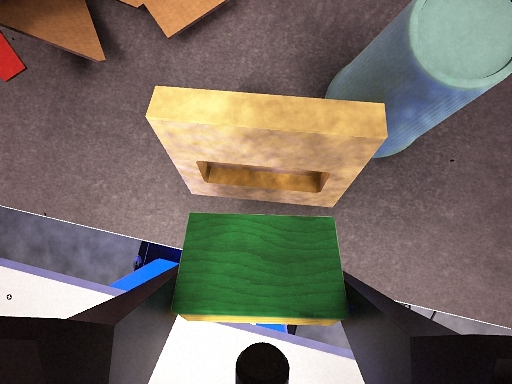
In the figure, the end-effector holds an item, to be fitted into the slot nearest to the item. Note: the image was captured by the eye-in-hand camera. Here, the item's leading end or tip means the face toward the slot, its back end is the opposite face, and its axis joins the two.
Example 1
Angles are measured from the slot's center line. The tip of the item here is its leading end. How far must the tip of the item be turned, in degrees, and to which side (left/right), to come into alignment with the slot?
4 degrees, right

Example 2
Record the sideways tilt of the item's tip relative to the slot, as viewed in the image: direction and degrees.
Left, 4°

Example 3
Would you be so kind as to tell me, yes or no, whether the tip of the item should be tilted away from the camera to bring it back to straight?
No

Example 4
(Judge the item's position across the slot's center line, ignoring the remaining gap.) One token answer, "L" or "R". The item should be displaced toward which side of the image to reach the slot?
L

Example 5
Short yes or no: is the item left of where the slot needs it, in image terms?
No

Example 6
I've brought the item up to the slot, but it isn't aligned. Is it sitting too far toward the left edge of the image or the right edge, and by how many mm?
The right edge, 2.2 mm

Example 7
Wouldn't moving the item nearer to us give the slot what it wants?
No
